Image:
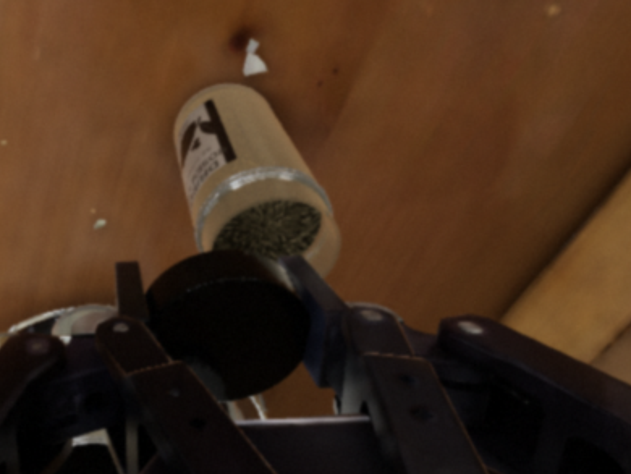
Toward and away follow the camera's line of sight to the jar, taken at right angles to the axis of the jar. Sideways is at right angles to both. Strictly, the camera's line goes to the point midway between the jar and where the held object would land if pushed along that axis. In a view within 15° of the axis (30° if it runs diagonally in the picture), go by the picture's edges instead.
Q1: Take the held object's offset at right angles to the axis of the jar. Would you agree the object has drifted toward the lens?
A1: No

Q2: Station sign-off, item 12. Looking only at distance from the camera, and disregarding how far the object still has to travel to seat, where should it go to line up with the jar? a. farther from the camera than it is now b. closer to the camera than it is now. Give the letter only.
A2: b

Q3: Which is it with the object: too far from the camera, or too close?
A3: Too far from the camera, 1 mm.

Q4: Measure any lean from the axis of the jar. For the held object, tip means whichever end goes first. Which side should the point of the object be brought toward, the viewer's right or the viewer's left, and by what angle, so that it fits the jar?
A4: The viewer's right, 3°

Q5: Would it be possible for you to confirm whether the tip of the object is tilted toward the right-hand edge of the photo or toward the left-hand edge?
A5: It is tilted toward the left-hand edge.

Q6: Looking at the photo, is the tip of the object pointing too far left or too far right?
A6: It's pointing too far left.

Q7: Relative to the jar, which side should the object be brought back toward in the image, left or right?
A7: Right

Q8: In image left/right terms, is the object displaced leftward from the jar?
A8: Yes

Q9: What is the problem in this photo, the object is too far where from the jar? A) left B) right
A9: A
